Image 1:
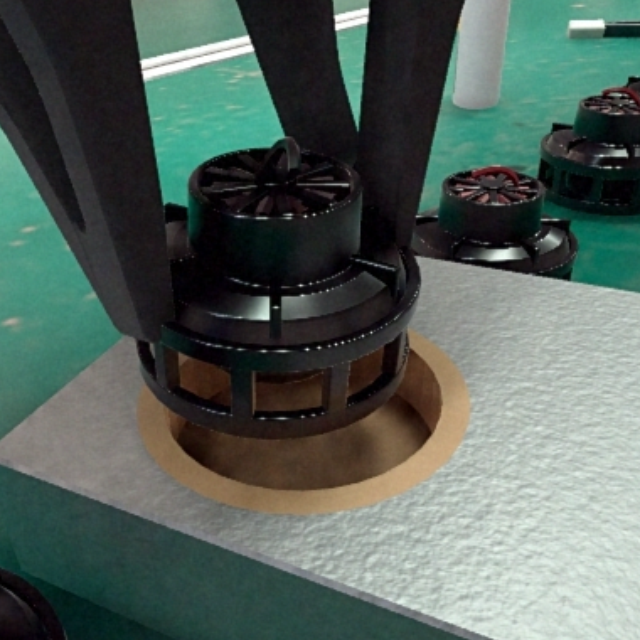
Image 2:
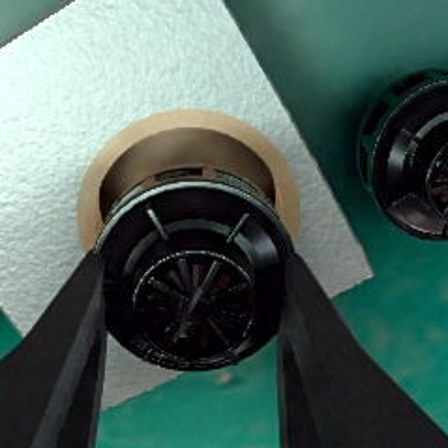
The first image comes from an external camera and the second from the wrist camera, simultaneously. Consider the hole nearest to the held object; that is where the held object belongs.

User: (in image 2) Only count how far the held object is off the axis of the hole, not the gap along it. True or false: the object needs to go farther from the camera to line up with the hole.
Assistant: False

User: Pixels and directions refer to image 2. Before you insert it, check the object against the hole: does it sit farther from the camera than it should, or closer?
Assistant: Farther

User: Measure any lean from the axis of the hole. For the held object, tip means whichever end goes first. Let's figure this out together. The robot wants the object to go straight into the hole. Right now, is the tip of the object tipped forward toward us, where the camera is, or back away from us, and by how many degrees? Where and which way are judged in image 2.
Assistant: Back away from us, 5.0 degrees.

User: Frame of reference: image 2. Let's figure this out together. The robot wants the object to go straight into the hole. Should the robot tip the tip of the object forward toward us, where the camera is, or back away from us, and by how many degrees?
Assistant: Forward toward us, 5.0 degrees.

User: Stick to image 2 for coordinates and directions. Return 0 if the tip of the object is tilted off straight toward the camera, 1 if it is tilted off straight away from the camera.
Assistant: 1
